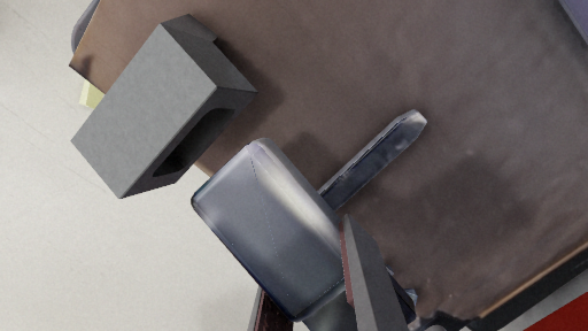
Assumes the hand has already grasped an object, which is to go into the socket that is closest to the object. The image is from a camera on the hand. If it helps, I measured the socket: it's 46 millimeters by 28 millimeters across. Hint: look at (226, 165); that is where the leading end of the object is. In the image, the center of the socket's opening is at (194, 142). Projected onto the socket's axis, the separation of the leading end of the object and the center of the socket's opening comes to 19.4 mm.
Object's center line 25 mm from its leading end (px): (262, 206)
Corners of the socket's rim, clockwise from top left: (210, 108), (238, 108), (182, 170), (148, 178)
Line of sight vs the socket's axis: 72.0°
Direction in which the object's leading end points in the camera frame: [-0.65, -0.76, 0.00]
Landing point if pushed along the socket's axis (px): (199, 135)

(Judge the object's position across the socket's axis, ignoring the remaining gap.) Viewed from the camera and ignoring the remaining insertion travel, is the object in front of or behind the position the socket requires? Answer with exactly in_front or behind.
in_front

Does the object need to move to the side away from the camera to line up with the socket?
Yes

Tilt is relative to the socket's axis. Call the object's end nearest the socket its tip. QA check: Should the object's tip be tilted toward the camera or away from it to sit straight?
The tip should be tilted 6.1° away from the camera.

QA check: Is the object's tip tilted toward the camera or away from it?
The tip is tilted 6.1° toward the camera.

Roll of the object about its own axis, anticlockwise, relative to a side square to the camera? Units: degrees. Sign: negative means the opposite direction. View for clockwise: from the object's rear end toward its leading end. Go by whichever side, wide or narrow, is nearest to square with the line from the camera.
22.0
